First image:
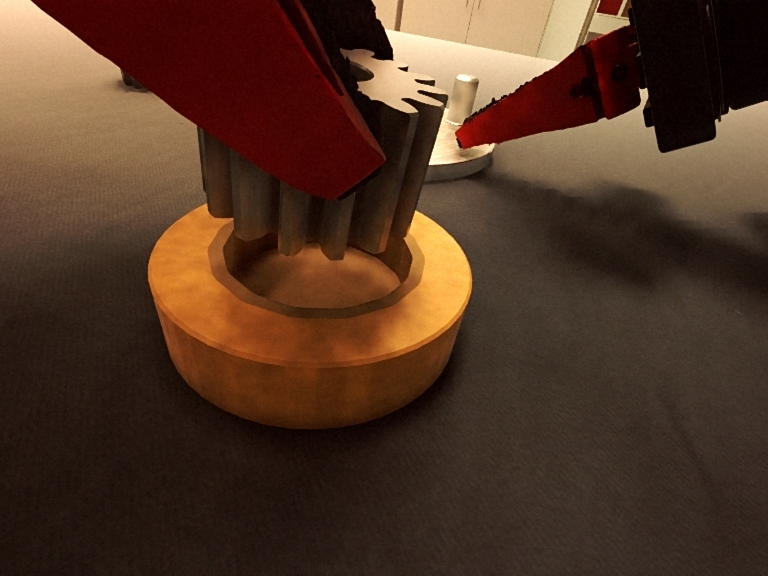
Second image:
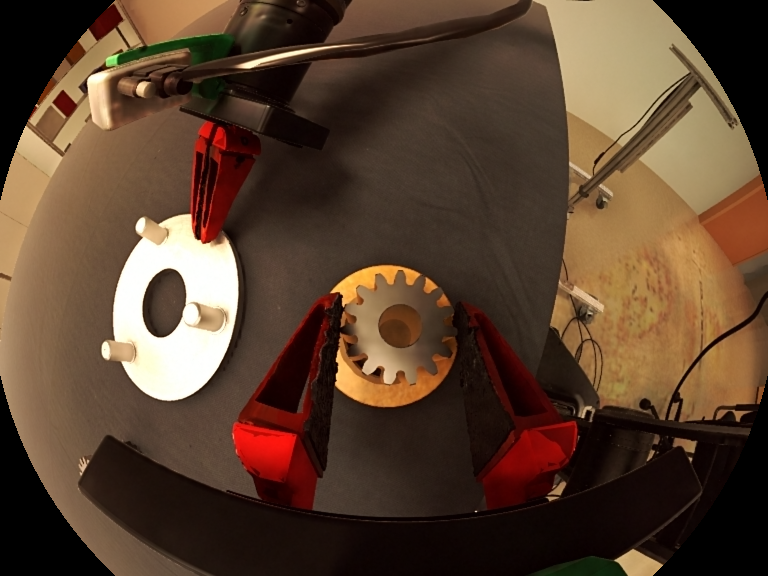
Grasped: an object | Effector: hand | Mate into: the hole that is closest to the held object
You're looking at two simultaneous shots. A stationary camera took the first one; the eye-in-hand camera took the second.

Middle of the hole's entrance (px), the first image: x=321, y=248
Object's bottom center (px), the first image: x=314, y=198
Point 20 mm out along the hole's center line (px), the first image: x=324, y=166
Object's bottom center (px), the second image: x=394, y=336
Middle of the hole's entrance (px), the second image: x=386, y=334
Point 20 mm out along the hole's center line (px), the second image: x=387, y=331
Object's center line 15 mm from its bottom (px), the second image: x=397, y=330
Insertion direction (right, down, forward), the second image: [0.01, 0.24, 0.97]
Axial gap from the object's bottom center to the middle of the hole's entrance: 14 mm
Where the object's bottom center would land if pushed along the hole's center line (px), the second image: x=393, y=337
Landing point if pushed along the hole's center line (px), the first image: x=313, y=254
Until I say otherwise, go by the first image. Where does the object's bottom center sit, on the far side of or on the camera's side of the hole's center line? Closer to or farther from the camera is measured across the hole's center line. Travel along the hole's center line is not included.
Camera's side
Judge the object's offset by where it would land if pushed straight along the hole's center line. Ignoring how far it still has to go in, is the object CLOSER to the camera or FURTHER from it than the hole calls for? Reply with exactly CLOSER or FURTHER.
CLOSER
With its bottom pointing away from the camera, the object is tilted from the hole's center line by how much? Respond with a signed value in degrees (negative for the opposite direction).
4
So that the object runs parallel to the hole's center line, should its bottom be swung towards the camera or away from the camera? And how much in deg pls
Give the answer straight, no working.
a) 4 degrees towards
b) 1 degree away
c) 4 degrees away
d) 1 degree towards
a
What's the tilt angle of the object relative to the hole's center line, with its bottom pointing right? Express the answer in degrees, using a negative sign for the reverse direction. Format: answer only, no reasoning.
-4
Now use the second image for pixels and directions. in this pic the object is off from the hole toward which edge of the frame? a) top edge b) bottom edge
b
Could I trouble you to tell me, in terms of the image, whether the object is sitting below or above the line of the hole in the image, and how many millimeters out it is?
Below, 2 mm
